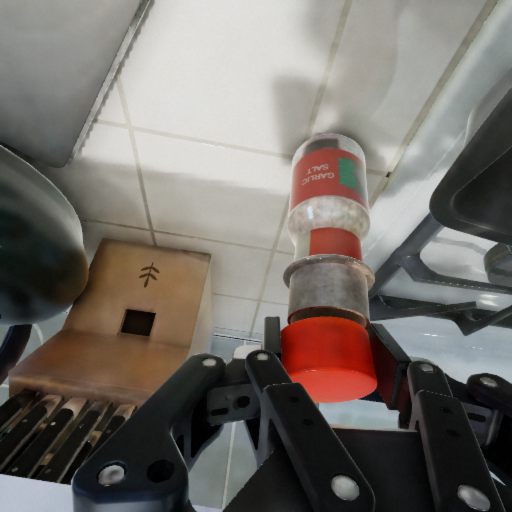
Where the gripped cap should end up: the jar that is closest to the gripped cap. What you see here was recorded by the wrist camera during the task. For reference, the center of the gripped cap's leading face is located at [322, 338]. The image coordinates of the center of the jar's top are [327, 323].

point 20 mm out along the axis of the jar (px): [327, 366]
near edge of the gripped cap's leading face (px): [321, 316]
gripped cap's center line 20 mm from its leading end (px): [325, 380]
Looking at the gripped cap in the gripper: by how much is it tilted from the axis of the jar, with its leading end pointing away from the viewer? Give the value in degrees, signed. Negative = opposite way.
6
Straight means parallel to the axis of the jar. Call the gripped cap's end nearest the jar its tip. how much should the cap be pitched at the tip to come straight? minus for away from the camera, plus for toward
+6°
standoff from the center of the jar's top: 4.7 mm
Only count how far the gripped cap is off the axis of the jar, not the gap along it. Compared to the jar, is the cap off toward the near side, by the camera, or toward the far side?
Toward the far side, 7.7 mm.
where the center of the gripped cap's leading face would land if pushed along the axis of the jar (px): [322, 329]
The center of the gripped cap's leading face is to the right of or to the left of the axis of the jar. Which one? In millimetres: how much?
left, 2.5 mm
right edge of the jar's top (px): [370, 325]
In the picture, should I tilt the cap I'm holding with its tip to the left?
No
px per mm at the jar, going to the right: 2.2
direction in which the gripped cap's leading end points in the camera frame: [0.04, -0.77, 0.64]
